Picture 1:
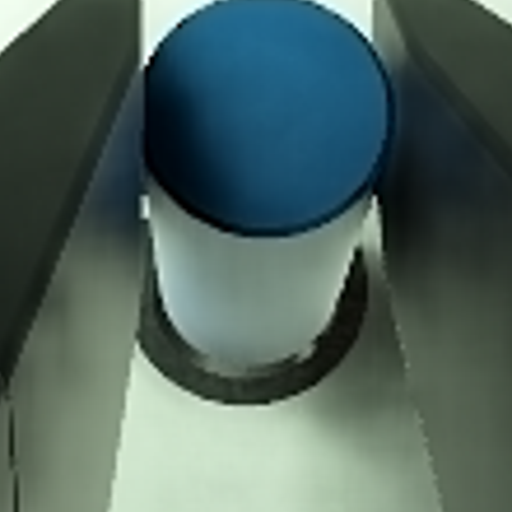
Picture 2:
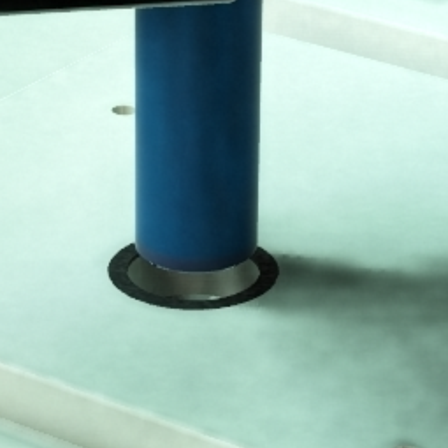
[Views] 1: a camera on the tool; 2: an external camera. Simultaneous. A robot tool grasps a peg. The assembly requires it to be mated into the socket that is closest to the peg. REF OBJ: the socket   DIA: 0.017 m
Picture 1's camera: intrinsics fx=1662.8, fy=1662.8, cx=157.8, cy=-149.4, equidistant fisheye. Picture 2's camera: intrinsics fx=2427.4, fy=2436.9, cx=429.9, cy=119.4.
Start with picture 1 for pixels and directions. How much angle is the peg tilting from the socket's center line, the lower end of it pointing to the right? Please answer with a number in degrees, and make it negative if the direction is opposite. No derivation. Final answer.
1
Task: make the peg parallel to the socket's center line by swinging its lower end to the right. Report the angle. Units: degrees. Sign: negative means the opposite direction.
-1
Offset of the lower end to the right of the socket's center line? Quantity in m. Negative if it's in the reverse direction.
0.0003
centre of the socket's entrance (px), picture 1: (245, 285)
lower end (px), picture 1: (249, 279)
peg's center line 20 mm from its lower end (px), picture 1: (254, 225)
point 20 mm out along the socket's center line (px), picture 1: (252, 229)
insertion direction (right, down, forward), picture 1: [0.02, 0.47, 0.88]
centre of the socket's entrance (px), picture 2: (193, 269)
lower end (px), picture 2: (196, 246)
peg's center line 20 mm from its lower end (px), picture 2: (197, 104)
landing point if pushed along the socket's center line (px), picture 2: (195, 269)
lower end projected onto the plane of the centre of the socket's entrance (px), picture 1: (248, 287)
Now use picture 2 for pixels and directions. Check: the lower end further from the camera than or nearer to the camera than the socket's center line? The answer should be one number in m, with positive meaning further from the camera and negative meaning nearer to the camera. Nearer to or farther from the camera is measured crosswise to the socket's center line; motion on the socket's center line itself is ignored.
-0.0001
